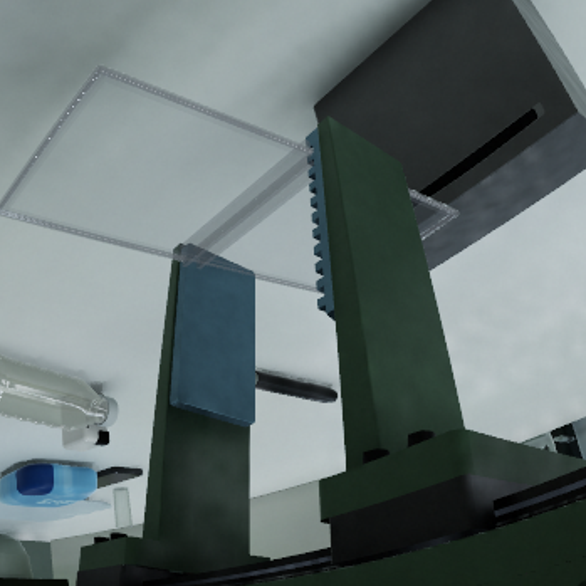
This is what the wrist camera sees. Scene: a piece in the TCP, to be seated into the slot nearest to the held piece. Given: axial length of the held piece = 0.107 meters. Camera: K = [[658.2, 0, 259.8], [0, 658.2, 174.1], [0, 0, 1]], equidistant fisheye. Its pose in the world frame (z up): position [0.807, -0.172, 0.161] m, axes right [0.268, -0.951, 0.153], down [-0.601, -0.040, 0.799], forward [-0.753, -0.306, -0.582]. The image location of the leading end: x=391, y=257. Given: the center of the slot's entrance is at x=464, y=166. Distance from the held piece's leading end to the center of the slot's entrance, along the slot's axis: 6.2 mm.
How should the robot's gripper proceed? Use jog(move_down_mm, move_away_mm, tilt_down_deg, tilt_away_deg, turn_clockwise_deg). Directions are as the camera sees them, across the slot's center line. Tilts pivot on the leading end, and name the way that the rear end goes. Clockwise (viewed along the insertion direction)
jog(-32.1, -8.2, 0, 1, 0)

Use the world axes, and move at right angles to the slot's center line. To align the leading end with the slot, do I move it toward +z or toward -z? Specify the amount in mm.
-z, 15 mm

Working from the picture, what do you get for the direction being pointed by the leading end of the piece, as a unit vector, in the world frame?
[-0.40, -0.92, -0.02]

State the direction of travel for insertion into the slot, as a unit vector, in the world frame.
[-0.39, -0.92, 0.00]

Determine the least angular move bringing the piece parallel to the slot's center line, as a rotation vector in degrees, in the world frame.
[-1, 1, 1]
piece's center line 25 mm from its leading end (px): x=332, y=240
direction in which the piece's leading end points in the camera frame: [0.76, 0.26, 0.60]
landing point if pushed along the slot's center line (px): x=405, y=261
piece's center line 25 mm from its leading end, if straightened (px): x=331, y=239
